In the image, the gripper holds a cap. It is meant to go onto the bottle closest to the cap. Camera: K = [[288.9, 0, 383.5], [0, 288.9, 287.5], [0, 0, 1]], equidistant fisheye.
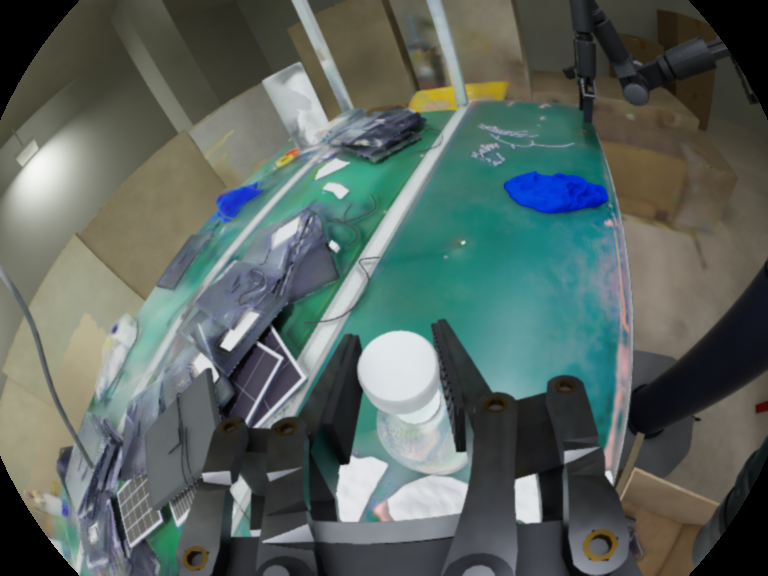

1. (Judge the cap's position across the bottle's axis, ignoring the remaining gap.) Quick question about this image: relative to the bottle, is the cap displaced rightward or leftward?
It's displaced rightward.
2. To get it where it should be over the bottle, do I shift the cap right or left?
left
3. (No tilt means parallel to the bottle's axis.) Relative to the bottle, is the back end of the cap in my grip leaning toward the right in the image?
Yes
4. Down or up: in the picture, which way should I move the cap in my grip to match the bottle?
up
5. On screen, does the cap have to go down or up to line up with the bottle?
Up
